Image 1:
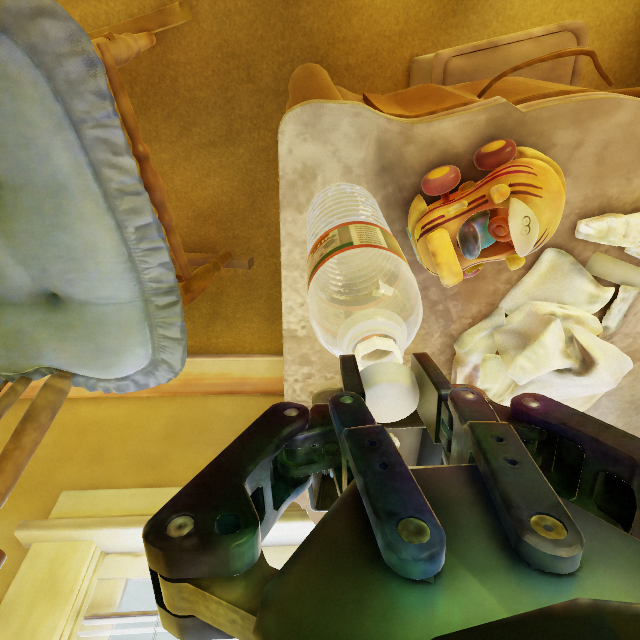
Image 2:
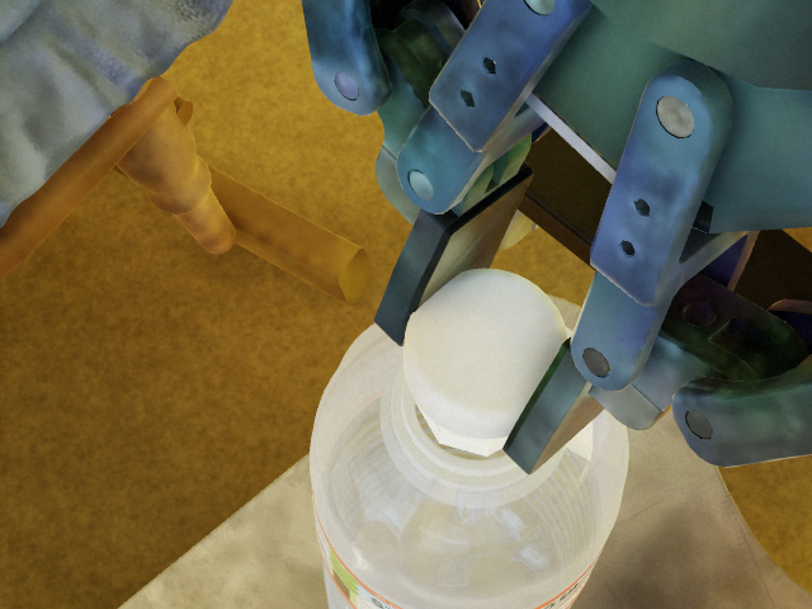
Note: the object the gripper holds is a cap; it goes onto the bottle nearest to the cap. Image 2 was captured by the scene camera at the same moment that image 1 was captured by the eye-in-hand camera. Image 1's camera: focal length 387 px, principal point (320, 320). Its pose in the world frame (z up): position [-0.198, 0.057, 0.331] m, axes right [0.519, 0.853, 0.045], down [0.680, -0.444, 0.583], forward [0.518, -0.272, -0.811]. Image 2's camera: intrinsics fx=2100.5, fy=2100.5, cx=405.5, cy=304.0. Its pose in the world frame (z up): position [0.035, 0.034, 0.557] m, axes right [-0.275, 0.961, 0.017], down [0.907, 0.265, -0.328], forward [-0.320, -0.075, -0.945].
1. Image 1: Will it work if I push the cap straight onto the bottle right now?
Yes. It's lined up and straight, so push it straight on.

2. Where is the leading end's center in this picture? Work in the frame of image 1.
(383, 384)

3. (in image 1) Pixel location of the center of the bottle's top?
(378, 364)

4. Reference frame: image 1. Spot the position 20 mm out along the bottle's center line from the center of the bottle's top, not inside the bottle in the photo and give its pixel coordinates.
(386, 396)

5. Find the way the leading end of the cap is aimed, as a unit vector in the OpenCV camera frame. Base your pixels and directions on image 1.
[-0.02, -0.60, 0.80]

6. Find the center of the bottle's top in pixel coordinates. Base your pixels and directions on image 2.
(480, 384)

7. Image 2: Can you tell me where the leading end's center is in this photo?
(484, 361)

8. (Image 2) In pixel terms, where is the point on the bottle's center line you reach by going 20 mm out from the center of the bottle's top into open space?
(486, 349)

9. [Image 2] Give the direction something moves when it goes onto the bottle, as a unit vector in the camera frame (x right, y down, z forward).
[-0.02, 0.33, 0.94]

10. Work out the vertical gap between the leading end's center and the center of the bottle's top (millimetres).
13.0

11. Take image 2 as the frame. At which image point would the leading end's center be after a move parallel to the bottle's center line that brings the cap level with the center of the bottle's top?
(481, 383)

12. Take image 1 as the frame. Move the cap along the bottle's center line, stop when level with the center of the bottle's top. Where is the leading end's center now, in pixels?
(378, 364)

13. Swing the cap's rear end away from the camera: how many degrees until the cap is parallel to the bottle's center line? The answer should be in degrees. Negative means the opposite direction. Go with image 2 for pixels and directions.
0
